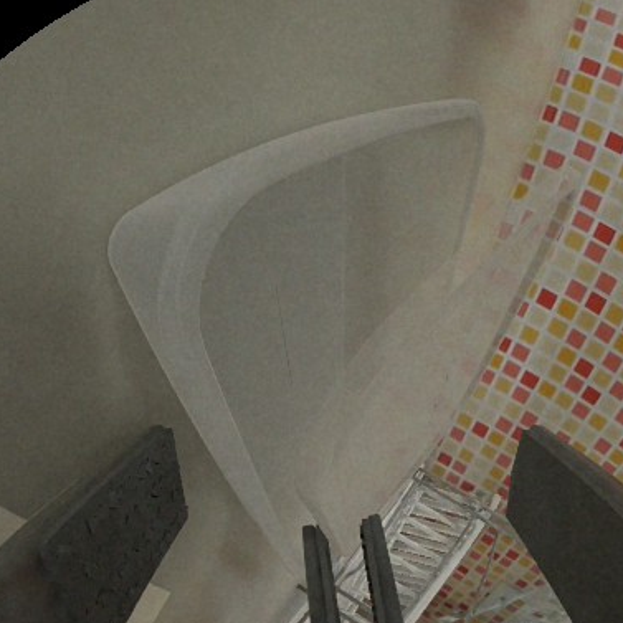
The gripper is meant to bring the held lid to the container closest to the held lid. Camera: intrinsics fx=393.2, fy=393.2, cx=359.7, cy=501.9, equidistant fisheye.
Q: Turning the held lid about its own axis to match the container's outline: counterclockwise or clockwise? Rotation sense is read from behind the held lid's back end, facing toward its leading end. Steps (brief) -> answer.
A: Across its leading end, its midline runs from (326, 537) to (504, 315)
Matched to the container, that would run from (325, 531) to (496, 329)
So it's rolled about 9° counterclockwise
Answer: clockwise

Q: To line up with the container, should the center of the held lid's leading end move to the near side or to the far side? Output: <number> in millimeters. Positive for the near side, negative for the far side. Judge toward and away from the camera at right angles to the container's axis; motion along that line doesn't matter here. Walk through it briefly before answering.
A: Leading end at (430, 407), container at (377, 384)
Gap along the axis ≈ 16.0 mm
Pushed straight on, it lands at (392, 388)
Its miss has a component of 14.9 px to the far side
Scale that way ≈ 0.74 px/mm
Offset = 14.9 / 0.74 = 20.1 mm
Answer: 20.1

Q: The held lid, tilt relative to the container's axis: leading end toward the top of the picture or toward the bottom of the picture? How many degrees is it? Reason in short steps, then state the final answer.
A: Leading end at (430, 407)
10 mm back along its center line: (452, 423)
If it were straight, that would be at (454, 420)
The difference has a component of 3.4 px toward the bottom of the picture
At about 2.74 px/mm, that's 3.4 / 2.74 = 1.2 mm
Its back end leans asin(1.2 / 10) = 7° that way, so its leading end points toward the top of the picture
Answer: up, 7 deg

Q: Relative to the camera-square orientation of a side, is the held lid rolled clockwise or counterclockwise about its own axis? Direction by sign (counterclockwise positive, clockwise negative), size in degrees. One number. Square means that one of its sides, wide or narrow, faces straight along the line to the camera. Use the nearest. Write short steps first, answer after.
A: Across its leading end, its midline runs from (326, 537) to (504, 315)
Square to the camera, that would run from (342, 532) to (518, 282)
So it's rolled about 27° clockwise
Answer: -27

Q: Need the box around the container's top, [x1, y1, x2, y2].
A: [112, 98, 498, 586]

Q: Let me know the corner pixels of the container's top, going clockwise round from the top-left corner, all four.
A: (112, 232), (498, 98), (418, 413), (299, 586)
